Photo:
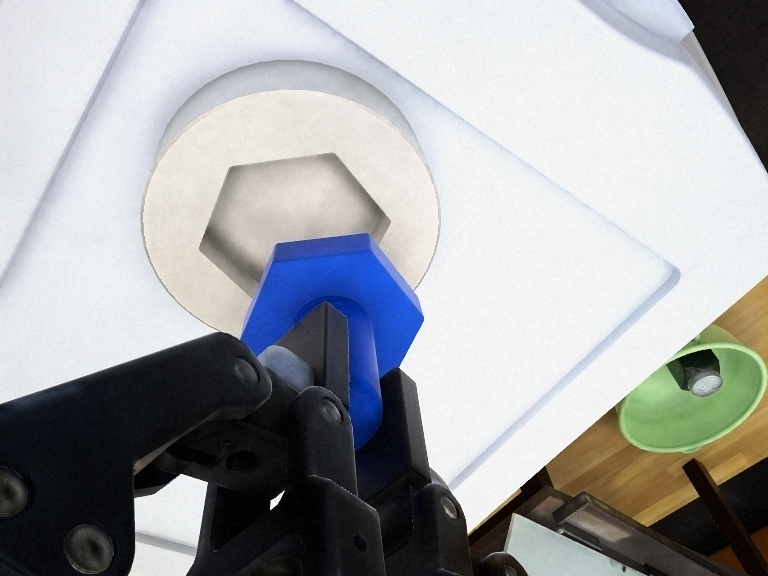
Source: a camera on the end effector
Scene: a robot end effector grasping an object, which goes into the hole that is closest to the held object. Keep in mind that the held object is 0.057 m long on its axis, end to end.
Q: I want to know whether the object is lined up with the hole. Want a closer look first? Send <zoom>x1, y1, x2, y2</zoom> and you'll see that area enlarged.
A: <zoom>80, 80, 530, 530</zoom>
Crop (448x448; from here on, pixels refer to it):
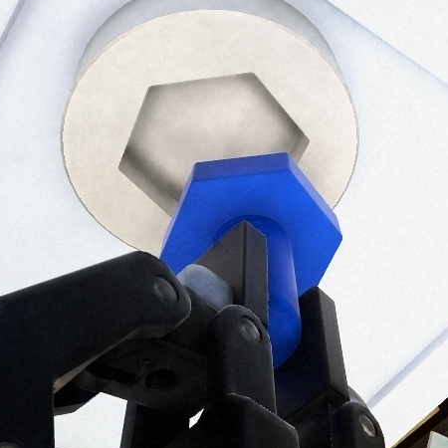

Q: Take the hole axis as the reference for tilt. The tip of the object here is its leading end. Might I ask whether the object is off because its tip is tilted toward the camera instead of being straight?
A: No

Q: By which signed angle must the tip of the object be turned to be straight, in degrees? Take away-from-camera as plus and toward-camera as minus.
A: -11°

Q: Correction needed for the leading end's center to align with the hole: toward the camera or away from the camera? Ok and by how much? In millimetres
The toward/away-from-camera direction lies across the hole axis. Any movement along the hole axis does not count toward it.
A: 16.1 mm toward

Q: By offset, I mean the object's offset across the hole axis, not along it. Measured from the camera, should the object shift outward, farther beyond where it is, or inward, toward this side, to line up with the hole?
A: Inward

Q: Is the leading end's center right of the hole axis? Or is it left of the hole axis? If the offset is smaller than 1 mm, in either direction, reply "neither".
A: Right

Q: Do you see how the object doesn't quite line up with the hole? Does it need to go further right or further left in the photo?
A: It needs to go further left.

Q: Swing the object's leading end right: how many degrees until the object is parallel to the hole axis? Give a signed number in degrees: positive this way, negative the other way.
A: -3

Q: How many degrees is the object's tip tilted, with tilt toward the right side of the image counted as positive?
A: 3°
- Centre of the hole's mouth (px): (214, 154)
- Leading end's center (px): (250, 227)
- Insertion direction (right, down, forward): [-0.13, -0.59, 0.80]
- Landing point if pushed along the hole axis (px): (247, 195)
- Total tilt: 11°
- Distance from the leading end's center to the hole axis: 18.4 mm
